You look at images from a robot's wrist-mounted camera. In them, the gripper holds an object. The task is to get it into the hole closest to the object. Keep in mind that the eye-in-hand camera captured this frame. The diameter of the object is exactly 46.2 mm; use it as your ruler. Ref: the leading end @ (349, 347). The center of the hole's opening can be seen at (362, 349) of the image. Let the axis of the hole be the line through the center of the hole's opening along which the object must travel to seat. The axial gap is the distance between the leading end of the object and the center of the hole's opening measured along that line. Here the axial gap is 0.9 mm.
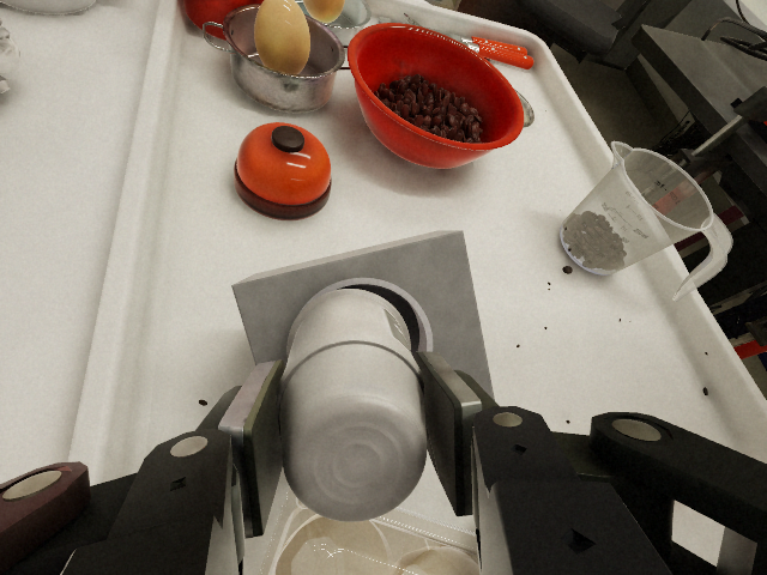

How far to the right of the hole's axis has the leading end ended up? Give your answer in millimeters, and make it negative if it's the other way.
-5
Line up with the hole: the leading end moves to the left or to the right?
Right
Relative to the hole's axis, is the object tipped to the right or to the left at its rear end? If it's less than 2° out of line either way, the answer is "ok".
ok
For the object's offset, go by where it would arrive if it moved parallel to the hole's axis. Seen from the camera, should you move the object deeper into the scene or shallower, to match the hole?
Deeper
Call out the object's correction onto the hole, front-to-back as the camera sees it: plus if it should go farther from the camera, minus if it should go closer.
+2 mm
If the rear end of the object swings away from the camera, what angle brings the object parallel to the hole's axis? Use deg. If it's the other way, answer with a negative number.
0
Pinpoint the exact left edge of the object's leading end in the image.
(288, 356)
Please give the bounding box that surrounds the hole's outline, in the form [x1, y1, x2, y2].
[296, 284, 426, 410]
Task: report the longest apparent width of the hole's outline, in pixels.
132
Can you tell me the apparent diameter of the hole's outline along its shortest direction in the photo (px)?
125
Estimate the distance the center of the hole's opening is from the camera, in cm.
14.4 cm
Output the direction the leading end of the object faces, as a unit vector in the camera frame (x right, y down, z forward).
[-0.11, -0.16, 0.98]
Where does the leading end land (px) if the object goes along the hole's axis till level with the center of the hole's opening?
(349, 346)
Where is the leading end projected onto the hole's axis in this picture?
(362, 349)
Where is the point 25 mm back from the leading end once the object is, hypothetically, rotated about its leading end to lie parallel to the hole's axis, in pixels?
(351, 372)
